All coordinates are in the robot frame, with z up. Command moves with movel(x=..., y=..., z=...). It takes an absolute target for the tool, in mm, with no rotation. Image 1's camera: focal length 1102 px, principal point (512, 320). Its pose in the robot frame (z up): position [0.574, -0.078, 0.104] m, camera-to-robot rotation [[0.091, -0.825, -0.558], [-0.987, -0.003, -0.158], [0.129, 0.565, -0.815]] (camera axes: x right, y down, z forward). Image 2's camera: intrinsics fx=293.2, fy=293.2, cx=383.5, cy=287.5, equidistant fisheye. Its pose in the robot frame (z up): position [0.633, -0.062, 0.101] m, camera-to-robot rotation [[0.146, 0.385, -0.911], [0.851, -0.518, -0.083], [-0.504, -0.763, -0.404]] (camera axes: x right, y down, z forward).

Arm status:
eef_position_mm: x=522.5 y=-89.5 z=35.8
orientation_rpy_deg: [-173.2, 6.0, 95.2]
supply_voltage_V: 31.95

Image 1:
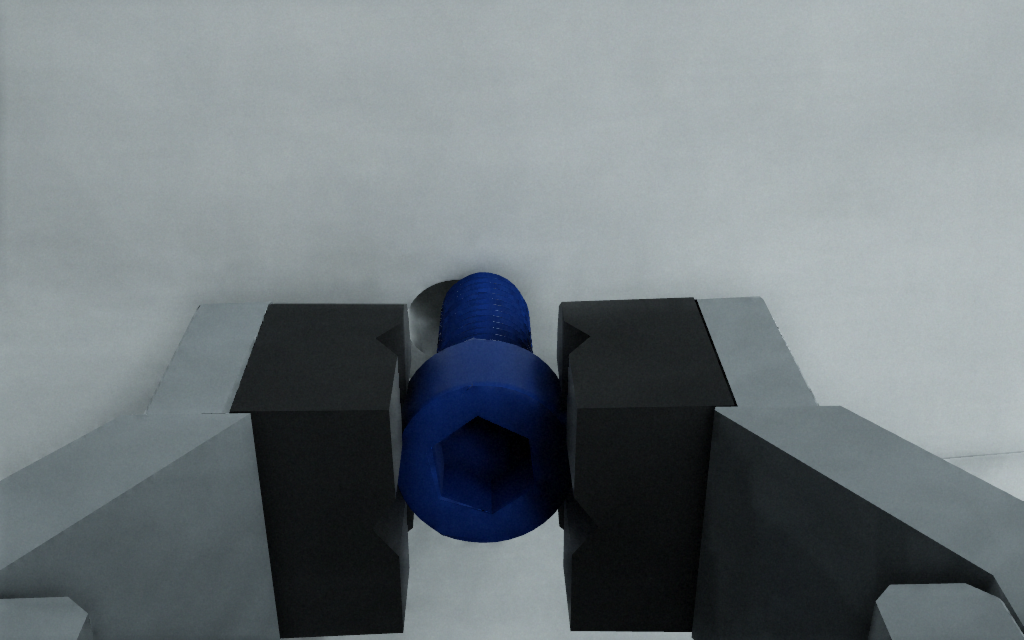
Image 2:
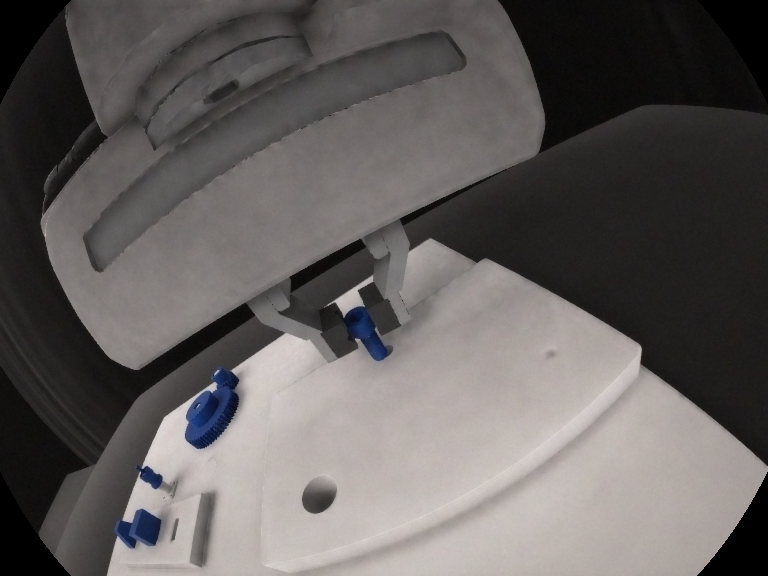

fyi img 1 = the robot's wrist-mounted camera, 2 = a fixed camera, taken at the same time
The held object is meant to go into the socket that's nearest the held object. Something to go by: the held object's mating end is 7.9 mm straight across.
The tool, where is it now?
x=522.5 y=-89.5 z=35.8
